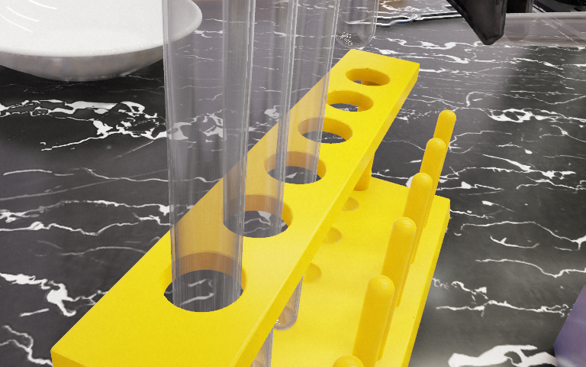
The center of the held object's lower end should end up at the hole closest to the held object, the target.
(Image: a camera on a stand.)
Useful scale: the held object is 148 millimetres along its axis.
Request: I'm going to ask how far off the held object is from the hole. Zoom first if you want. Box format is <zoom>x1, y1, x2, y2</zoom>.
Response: <zoom>250, 0, 450, 200</zoom>
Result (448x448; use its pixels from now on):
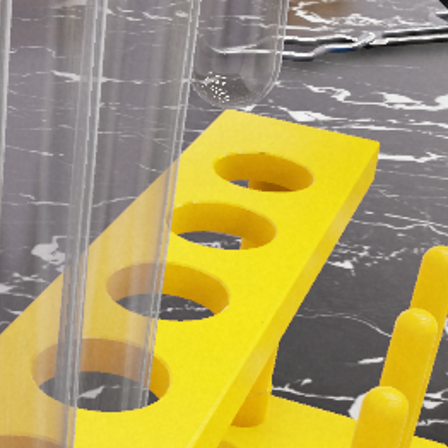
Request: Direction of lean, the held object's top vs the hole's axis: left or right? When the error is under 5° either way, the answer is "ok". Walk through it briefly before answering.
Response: Lower end at [229, 105]
10 mm back along its center line: [234, 45]
If it were straight, that would be at [238, 44]
The difference has a component of 3.3 px left
At about 6.33 px/mm, that's 3.3 / 6.33 = 0.5 mm
Its top leans asin(0.5 / 10) = 3° that way, so its lower end points right
=> ok
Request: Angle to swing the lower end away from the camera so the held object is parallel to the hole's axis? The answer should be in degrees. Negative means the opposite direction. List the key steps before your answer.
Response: Lower end at [229, 105]
10 mm back along its center line: [234, 45]
If it were straight, that would be at [238, 44]
The difference has a component of 1.5 px towards the camera
At about 1.85 px/mm, that's 1.5 / 1.85 = 0.8 mm
Its top leans asin(0.8 / 10) = 5° that way, so its lower end points away from the camera
=> -5
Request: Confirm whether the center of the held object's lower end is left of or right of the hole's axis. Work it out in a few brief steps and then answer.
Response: Lower end at [229, 105], hole at [167, 289]
Gap along the axis ≈ 34.5 mm
Pushed straight in, it lands at [200, 292]
Its miss has a component of 32.9 px right
Scale that way ≈ 5.6 px/mm
Offset = 32.9 / 5.6 = 5.9 mm
=> right
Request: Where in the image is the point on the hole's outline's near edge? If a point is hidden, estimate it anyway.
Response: [162, 319]
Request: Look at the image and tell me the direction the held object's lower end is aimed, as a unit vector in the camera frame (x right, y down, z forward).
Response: [-0.03, 0.79, 0.61]
